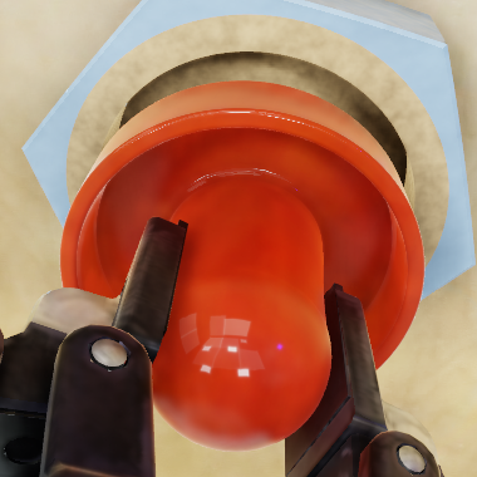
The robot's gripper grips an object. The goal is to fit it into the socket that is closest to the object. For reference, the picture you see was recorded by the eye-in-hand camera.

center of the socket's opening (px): (253, 205)
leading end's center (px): (243, 239)
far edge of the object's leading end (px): (222, 363)
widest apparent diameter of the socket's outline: 318 px
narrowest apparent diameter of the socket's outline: 269 px
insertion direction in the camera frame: [0.13, -0.62, 0.77]
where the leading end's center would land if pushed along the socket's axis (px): (248, 216)

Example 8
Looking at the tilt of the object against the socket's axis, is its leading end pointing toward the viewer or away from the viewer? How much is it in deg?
away, 6°

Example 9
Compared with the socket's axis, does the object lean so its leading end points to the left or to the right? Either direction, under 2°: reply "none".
left

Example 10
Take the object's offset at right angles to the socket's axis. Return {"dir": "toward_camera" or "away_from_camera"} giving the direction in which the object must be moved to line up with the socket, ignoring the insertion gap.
{"dir": "toward_camera"}

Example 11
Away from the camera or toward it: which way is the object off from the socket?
away
